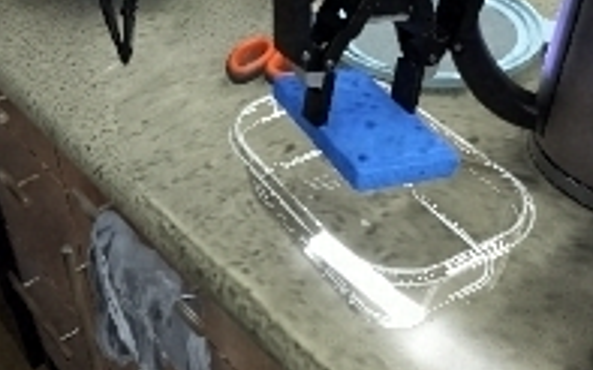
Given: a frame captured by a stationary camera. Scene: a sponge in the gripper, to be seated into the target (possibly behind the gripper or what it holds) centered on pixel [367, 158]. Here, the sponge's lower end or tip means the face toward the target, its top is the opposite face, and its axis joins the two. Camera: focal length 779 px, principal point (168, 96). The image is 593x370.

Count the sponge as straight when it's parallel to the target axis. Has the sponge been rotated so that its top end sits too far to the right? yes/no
yes

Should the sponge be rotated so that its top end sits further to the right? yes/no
no

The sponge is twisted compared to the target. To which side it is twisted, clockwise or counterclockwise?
Clockwise

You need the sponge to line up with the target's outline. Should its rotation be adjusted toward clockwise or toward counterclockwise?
It should be adjusted toward counterclockwise.

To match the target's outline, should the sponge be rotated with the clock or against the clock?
against

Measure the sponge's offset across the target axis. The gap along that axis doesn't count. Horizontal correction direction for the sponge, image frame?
right

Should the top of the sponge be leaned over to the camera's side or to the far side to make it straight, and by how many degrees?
To the camera's side, 6 degrees.

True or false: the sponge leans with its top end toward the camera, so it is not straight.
False

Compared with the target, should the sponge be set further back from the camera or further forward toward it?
Further forward

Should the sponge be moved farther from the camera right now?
No
